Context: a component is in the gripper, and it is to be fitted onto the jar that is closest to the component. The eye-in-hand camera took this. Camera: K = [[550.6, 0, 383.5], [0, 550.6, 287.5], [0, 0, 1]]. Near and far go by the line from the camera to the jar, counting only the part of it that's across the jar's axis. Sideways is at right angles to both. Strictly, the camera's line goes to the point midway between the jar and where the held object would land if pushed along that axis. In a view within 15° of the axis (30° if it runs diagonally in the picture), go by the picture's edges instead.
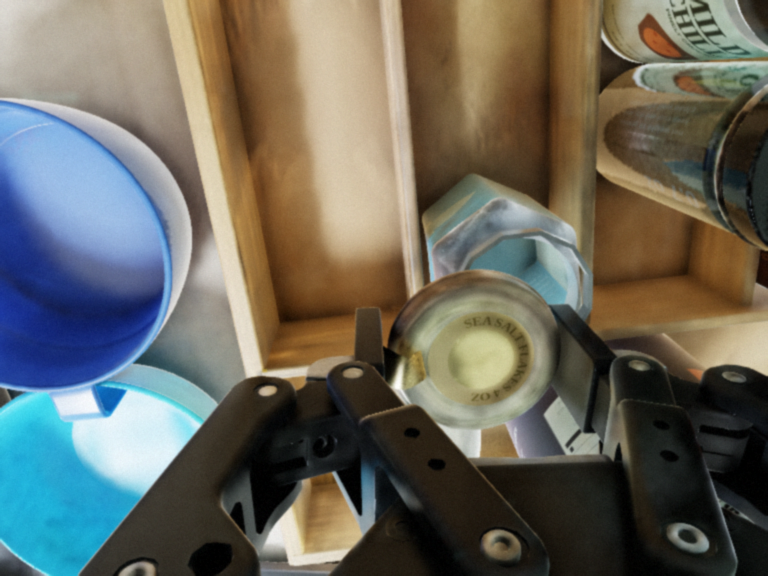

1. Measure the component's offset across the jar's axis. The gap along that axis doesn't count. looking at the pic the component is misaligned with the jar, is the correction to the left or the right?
to the right

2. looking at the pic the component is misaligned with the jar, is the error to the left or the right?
to the left

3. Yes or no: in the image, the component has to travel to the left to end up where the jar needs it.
No
